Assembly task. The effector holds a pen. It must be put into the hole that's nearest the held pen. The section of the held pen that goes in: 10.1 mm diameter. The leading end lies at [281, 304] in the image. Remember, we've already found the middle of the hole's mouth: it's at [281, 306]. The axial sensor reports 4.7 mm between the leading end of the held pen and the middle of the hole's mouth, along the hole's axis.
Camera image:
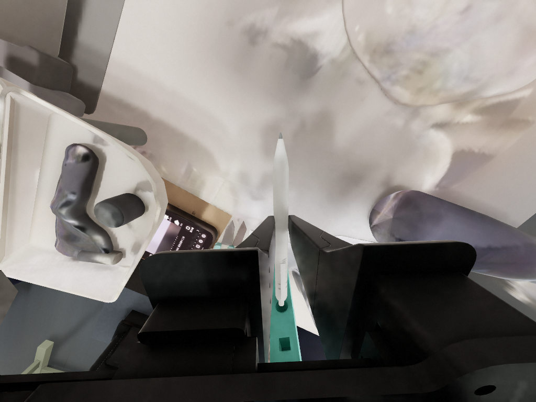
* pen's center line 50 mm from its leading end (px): [281, 258]
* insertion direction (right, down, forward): [0.20, 0.93, 0.31]
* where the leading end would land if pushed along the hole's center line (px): [282, 307]
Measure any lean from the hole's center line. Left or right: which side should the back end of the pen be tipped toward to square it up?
Left
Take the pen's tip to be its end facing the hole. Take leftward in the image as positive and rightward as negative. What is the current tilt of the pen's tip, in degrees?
10°
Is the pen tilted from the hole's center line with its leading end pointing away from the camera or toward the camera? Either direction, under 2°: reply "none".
away
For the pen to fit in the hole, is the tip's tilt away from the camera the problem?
Yes
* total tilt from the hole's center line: 10°
